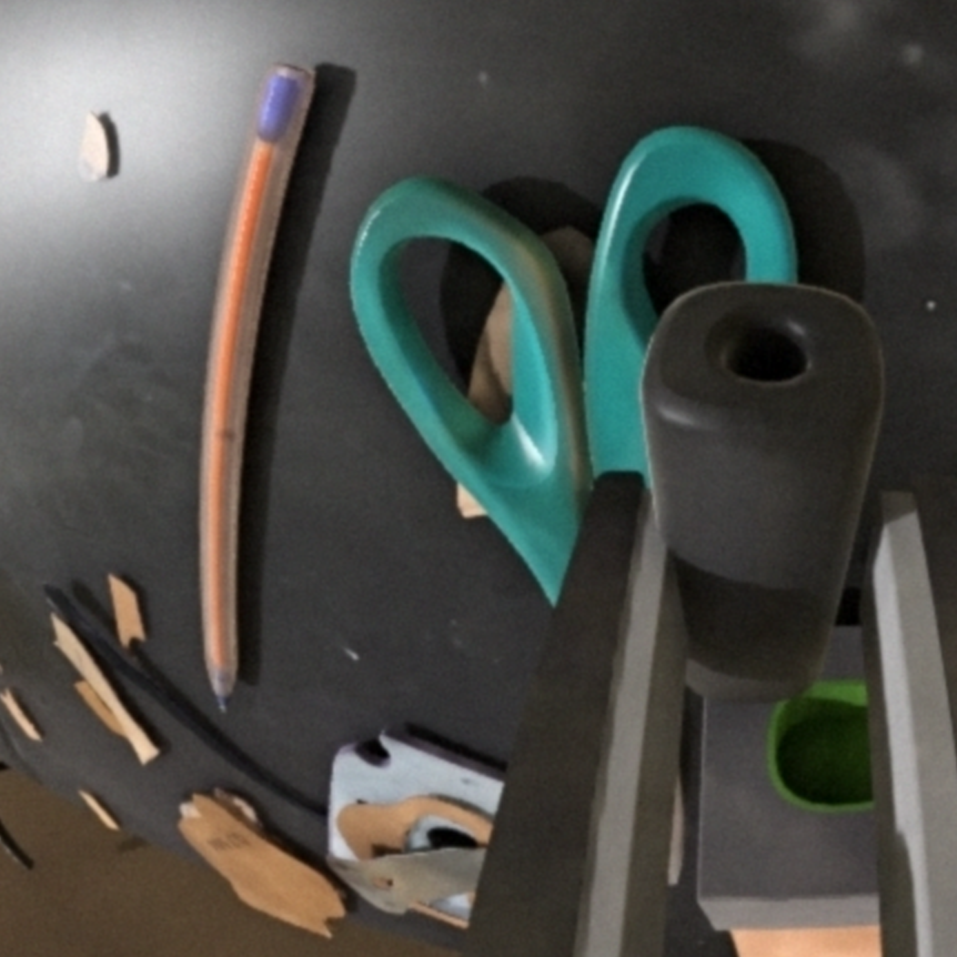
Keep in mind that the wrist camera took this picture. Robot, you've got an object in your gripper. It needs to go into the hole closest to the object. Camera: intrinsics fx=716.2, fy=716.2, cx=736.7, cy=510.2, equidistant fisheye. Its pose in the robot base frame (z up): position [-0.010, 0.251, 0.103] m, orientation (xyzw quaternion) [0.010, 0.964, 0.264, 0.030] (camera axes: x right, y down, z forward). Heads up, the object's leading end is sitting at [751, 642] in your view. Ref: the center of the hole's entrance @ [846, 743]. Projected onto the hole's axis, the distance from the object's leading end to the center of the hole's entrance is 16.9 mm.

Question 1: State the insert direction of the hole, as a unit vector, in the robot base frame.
[0.00, 0.95, -0.32]

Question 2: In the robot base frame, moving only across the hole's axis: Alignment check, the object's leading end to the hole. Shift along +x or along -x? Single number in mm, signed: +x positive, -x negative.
-13

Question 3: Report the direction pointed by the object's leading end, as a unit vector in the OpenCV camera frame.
[-0.02, 0.57, 0.82]

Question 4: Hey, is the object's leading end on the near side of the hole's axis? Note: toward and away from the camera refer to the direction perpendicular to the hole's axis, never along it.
No

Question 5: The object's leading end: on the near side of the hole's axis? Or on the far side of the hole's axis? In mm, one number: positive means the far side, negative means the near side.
+6

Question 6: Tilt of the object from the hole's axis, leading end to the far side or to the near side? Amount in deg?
Far side, 5.4 deg

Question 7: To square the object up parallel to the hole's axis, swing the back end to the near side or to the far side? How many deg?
Far side, 5.4 deg

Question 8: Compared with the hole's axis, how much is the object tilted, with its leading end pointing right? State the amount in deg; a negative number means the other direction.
-4.3

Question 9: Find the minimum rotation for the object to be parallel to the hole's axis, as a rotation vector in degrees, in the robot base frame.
[6, 1, 4]

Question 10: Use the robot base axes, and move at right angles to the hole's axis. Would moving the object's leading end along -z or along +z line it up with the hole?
+z

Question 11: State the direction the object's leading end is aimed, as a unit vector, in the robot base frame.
[0.07, 0.91, -0.41]

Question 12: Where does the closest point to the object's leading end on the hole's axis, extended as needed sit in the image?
[857, 690]

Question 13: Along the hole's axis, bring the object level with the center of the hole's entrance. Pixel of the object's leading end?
[755, 700]
